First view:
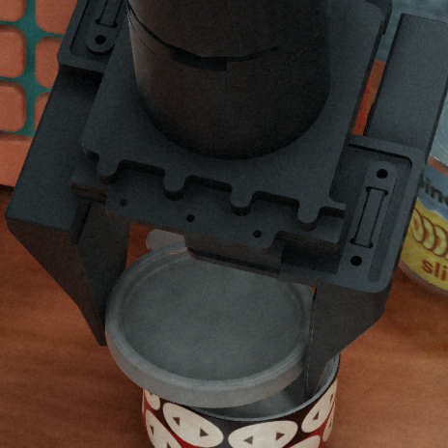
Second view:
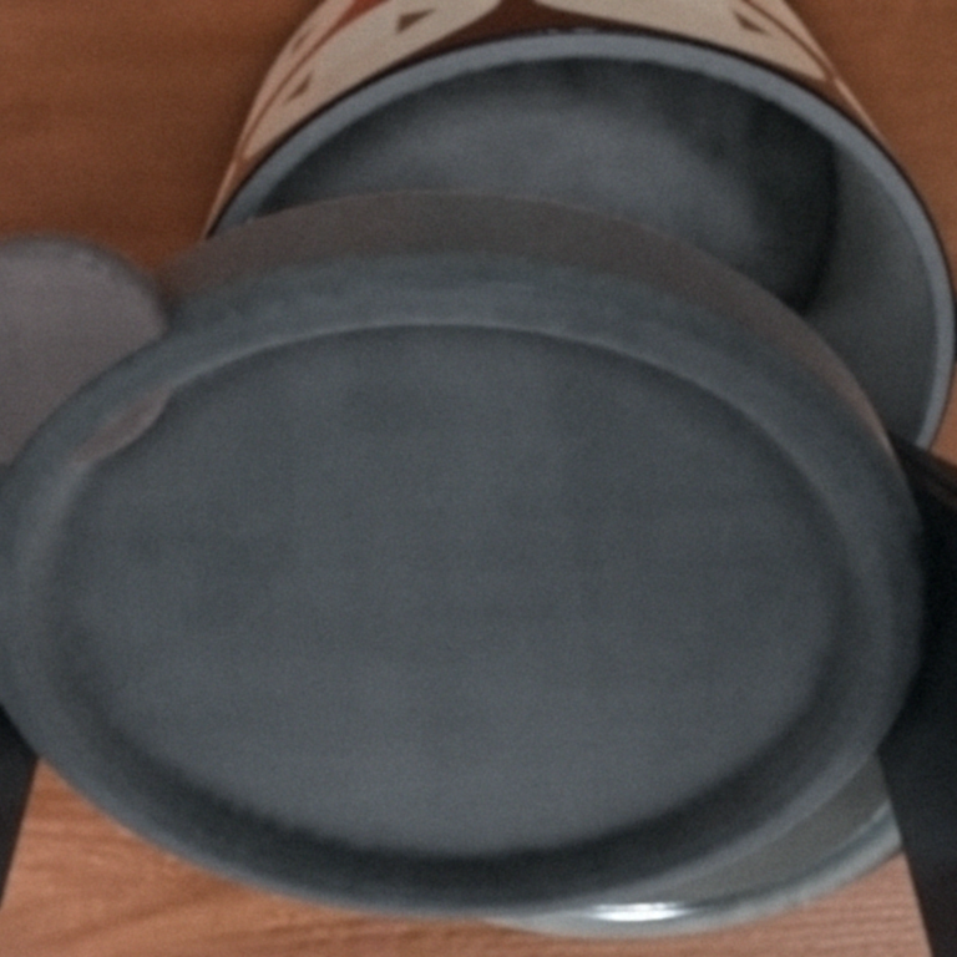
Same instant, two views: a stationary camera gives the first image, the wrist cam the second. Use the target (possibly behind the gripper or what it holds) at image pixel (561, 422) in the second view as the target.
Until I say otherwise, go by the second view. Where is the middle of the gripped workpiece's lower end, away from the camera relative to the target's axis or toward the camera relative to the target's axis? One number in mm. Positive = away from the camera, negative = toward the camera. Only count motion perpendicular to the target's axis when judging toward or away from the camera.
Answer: +7

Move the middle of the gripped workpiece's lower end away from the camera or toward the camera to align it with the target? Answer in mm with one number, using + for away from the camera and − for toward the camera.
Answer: -7

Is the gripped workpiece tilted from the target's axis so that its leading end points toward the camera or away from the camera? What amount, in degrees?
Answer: 0.4 degrees away

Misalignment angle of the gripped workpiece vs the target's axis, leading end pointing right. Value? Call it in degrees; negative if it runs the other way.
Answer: +0.9
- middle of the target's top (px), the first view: (243, 348)
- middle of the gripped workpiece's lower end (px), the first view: (211, 331)
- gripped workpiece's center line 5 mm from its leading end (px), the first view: (212, 319)
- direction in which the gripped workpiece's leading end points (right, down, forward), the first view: [-0.11, 0.74, 0.67]
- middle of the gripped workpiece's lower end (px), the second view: (451, 589)
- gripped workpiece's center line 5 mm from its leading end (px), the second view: (449, 638)
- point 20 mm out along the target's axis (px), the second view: (580, 600)
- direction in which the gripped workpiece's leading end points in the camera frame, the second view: [0.01, -0.64, 0.77]
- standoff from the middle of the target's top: 12 mm
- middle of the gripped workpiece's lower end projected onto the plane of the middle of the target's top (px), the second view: (453, 488)
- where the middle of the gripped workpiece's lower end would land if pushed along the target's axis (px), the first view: (210, 356)

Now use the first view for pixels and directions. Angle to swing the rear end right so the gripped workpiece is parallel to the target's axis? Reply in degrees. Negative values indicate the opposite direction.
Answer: +0.8

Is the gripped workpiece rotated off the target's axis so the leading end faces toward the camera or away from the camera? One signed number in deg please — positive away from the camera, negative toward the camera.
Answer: -0.5

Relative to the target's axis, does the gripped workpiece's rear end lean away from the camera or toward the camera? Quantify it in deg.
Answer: 0.5 degrees away
